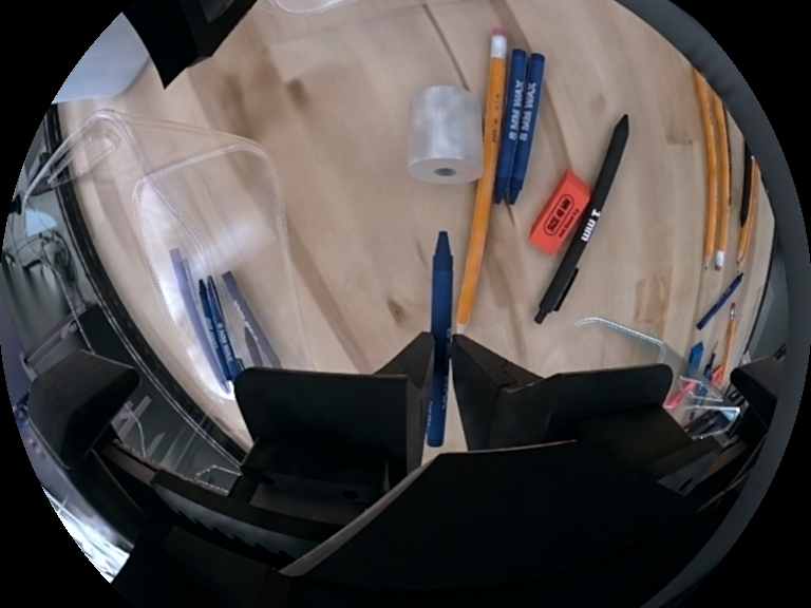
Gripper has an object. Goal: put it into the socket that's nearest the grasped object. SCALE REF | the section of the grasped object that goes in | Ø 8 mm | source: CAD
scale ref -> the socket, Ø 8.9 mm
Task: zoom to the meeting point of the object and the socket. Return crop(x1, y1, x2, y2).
crop(360, 120, 570, 330)
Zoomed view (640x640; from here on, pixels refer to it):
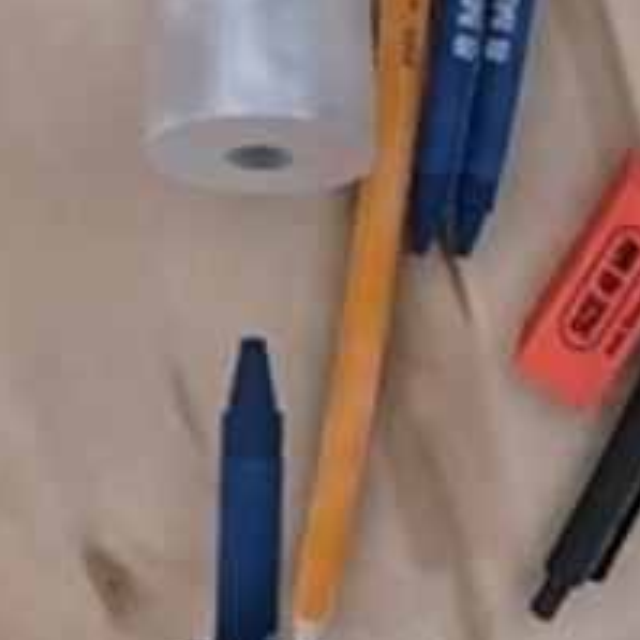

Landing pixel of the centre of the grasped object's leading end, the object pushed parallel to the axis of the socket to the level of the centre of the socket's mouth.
(255, 163)

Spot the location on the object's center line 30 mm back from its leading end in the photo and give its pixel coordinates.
(248, 581)

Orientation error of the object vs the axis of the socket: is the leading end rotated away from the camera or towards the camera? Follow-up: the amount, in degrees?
towards, 0.3 deg

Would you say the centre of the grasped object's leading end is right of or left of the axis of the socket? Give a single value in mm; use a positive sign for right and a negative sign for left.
-1

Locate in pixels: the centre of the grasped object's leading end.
(253, 337)

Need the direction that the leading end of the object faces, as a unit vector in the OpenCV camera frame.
[0.01, -0.99, -0.12]

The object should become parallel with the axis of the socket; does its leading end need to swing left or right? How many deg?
right, 1.0 deg

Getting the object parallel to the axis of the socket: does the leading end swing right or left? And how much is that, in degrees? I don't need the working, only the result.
right, 1.0 deg

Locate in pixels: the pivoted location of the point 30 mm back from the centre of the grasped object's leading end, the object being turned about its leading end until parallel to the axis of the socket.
(244, 581)

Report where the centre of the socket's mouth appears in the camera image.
(259, 158)

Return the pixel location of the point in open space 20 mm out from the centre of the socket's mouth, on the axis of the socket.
(257, 313)

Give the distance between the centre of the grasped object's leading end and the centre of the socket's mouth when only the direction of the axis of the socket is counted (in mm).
23 mm

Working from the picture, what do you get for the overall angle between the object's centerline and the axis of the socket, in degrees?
1.0 deg
